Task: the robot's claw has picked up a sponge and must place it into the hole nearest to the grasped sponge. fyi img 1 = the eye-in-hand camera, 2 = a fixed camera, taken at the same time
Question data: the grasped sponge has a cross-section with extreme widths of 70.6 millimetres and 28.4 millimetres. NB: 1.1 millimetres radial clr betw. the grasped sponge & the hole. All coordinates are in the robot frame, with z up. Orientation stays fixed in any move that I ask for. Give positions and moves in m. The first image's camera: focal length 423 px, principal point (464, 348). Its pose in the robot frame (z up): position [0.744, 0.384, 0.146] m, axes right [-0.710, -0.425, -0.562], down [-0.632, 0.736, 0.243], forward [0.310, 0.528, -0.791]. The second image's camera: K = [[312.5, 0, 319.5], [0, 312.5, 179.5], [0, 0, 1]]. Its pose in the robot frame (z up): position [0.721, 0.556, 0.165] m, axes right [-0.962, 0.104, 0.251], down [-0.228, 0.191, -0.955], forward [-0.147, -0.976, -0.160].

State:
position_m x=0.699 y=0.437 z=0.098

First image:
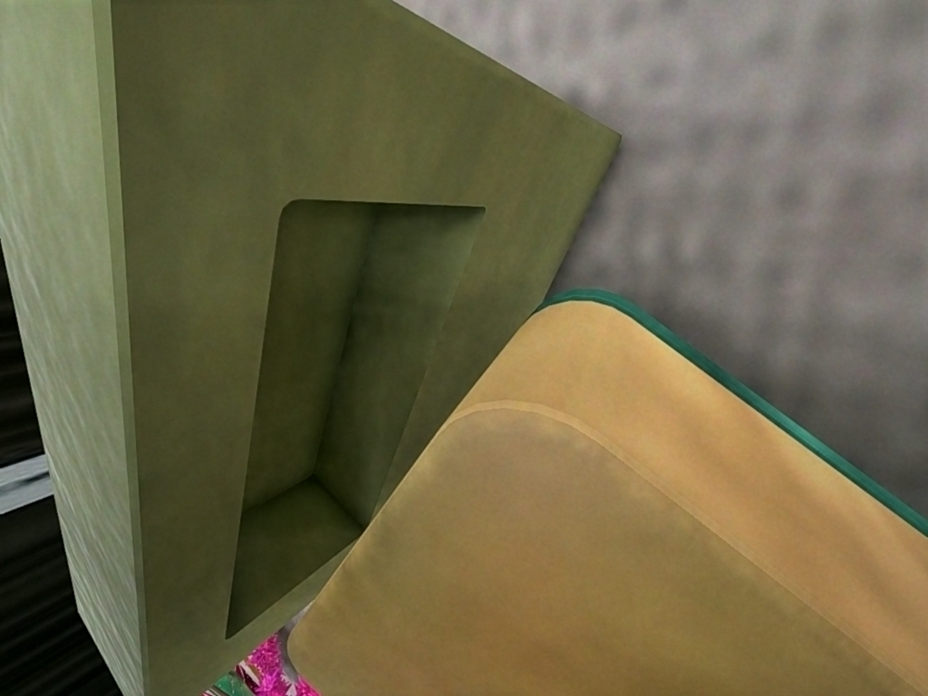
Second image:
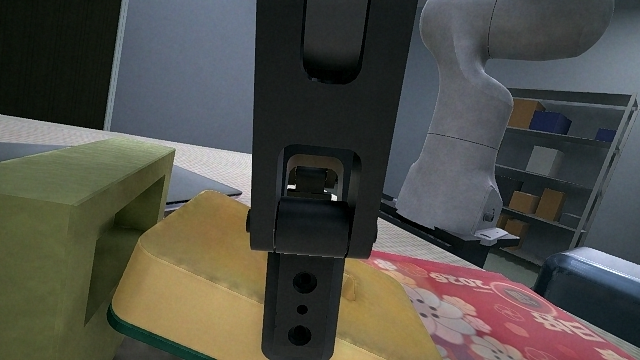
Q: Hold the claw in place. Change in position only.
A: x=0.000 y=0.000 z=0.000
